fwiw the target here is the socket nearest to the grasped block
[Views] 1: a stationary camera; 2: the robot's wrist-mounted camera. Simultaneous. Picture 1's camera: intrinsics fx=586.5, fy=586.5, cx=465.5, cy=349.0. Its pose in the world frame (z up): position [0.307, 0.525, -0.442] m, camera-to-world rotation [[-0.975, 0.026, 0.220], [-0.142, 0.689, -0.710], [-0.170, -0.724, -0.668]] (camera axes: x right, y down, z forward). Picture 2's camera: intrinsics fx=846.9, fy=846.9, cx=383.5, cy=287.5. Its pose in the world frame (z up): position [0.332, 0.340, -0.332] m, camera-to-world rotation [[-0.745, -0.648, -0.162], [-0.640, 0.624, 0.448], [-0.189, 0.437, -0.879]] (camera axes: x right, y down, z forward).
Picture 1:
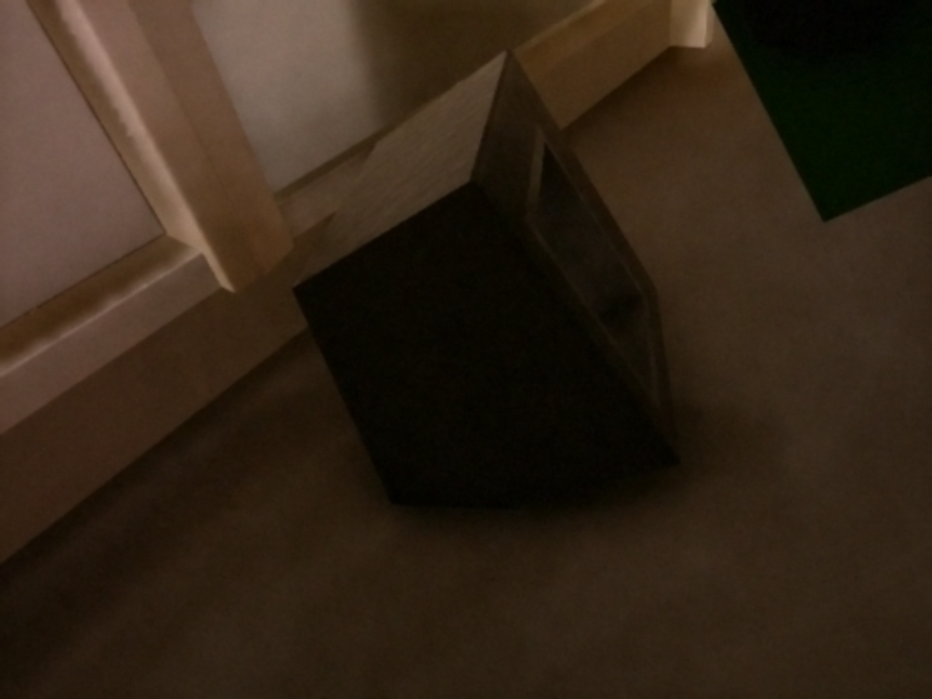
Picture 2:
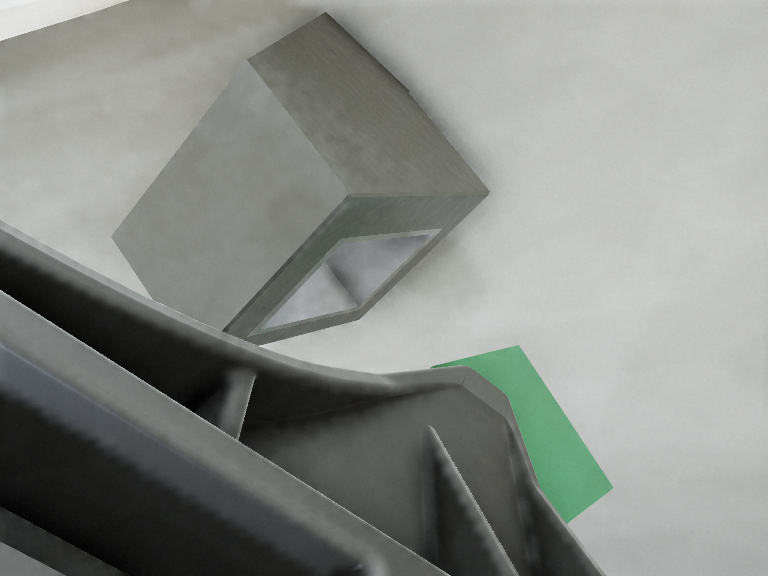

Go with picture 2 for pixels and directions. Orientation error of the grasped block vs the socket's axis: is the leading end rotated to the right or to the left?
right

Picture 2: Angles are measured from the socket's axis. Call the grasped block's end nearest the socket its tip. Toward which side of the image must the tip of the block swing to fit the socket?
Left

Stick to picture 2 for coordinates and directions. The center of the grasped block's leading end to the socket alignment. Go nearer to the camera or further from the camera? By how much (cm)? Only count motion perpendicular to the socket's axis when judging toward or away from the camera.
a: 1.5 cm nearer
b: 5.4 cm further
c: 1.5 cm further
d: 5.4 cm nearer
c

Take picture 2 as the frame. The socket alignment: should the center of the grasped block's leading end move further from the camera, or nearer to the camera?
further

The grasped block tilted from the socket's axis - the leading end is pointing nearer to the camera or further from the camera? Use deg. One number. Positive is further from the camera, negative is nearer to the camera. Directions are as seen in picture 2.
+2

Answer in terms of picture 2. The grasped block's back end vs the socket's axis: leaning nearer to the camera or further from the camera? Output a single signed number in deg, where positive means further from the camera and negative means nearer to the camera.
-2
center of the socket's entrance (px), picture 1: (599, 268)
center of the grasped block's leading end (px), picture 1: (759, 87)
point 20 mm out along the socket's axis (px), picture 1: (707, 219)
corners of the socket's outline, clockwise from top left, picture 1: (545, 141), (642, 296), (654, 395), (535, 227)
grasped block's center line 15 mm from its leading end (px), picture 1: (868, 22)
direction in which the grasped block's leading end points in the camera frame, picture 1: [-0.74, 0.35, 0.57]
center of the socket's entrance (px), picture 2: (351, 279)
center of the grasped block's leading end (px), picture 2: (434, 388)
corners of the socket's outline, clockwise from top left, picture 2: (342, 243), (432, 233), (358, 306), (259, 329)
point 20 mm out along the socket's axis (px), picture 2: (401, 346)
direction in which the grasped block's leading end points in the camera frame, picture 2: [-0.51, -0.81, 0.29]
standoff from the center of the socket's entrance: 3.4 cm
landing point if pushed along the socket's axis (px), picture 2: (341, 262)
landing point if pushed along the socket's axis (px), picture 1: (564, 192)
